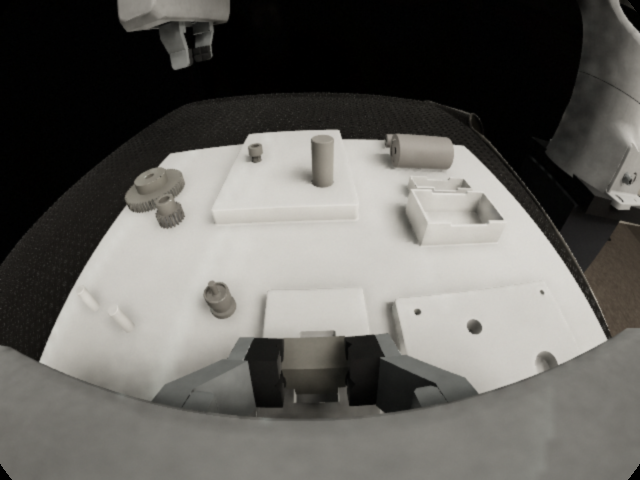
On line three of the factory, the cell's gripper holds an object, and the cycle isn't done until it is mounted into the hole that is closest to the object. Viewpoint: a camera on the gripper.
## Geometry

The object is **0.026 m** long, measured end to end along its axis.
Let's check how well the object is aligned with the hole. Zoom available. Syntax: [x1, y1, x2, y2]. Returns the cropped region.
[260, 340, 360, 440]
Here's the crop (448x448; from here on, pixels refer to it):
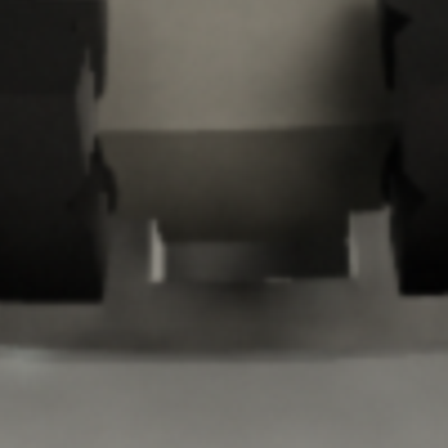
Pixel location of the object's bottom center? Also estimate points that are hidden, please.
(253, 201)
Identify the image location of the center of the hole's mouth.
(253, 229)
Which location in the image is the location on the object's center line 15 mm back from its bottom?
(248, 125)
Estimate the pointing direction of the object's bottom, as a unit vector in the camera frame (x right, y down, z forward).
[0.02, 0.82, 0.57]
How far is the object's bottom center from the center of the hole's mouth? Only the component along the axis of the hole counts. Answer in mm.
Hard to tell from nearly end-on: roughly 0 to 6 mm. A look from the side would help.
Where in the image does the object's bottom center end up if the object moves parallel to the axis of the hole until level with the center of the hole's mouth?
(254, 214)
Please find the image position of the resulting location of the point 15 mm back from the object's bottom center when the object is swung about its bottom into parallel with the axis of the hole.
(248, 150)
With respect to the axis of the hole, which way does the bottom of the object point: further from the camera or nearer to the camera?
nearer
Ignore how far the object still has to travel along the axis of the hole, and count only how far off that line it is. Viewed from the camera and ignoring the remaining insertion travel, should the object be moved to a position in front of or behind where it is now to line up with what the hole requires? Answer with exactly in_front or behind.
in_front
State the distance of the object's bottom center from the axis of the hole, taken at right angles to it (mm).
1.5
